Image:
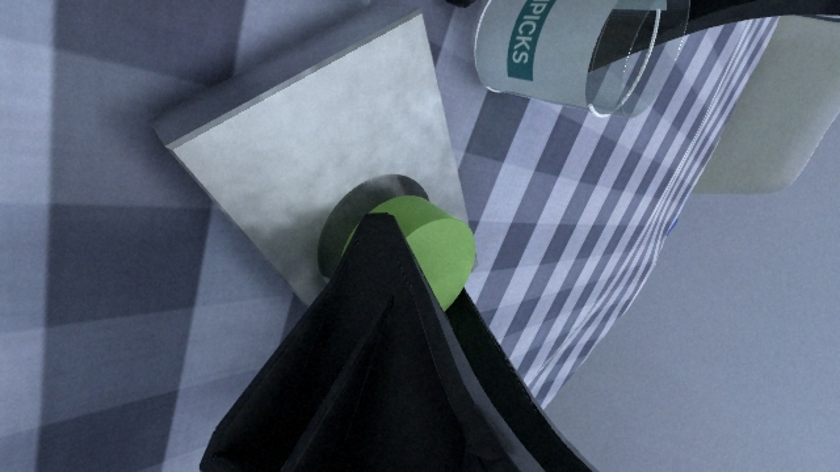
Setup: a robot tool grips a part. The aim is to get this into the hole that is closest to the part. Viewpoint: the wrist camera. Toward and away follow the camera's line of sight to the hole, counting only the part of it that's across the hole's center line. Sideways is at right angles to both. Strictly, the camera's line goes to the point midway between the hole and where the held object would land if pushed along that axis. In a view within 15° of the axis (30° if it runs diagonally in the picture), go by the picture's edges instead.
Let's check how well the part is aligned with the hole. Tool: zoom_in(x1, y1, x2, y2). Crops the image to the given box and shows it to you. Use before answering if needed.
zoom_in(280, 120, 500, 340)
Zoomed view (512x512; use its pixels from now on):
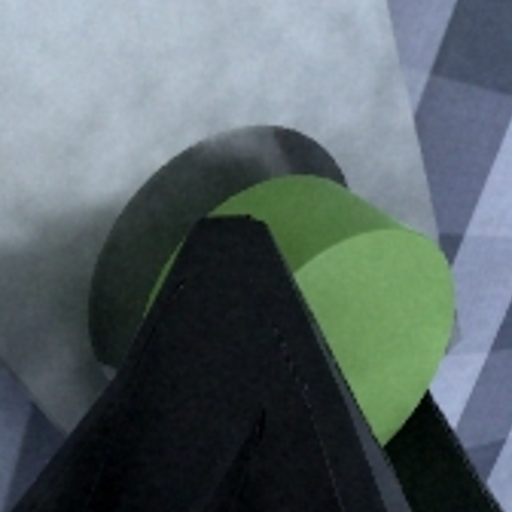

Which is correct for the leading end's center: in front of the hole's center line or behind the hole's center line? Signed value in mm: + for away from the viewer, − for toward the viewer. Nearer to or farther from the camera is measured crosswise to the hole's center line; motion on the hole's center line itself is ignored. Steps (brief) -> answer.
Leading end at [267, 307], hole at [234, 276]
Gap along the axis ≈ 3.7 mm
Pushed straight in, it lands at [255, 297]
Its miss has a component of 29.3 px away from the viewer
Scale that way ≈ 3.98 px/mm
Offset = 29.3 / 3.98 = 7.4 mm
Final answer: 7.4

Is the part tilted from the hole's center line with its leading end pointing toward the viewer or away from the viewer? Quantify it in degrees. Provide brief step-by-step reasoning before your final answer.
If it were straight, the part would be seen about 48° from end-on
It's seen about 48° from end-on
Its tail end leans 48 - 48 = 0°
Final answer: 0 degrees
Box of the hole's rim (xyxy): [87, 126, 352, 410]
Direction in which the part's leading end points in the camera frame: [-0.62, -0.44, 0.65]
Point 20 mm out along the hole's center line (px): [306, 332]
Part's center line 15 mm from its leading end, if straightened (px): [321, 349]
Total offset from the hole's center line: 7.4 mm
